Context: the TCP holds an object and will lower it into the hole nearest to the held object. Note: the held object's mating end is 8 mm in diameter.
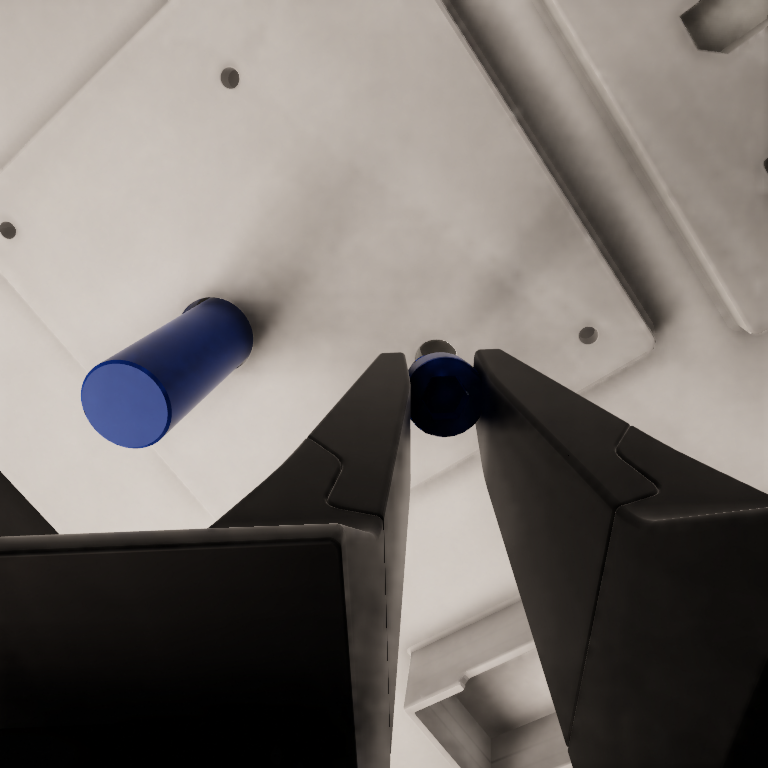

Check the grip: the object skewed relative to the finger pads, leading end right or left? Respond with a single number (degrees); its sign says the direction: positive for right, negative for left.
0
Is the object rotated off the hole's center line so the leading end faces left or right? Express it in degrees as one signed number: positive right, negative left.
-7
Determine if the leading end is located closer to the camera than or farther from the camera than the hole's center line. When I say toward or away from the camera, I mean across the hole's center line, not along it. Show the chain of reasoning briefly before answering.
Leading end at [428, 374], hole at [436, 359]
Gap along the axis ≈ 14.5 mm
Pushed straight in, it lands at [434, 352]
Its miss has a component of 6.7 px closer to the camera
Scale that way ≈ 4.41 px/mm
Offset = 6.7 / 4.41 = 1.5 mm
Answer: closer
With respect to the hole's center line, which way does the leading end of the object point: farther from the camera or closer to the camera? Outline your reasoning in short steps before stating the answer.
Leading end at [428, 374]
20 mm back along its center line: [439, 389]
If it were straight, that would be at [419, 415]
The difference has a component of 27.4 px closer to the camera
At about 5.57 px/mm, that's 27.4 / 5.57 = 4.9 mm
Its tail end leans asin(4.9 / 20) = 14° that way, so its leading end points farther from the camera
Answer: farther
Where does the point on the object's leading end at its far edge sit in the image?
[425, 395]
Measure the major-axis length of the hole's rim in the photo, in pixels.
41 px
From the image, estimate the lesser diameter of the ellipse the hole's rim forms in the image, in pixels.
39 px
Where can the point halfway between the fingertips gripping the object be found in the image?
[431, 381]
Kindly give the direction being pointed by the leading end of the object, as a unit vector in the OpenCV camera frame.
[-0.02, -0.14, 0.99]
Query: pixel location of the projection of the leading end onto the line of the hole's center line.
[431, 383]
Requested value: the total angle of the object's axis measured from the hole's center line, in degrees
16°
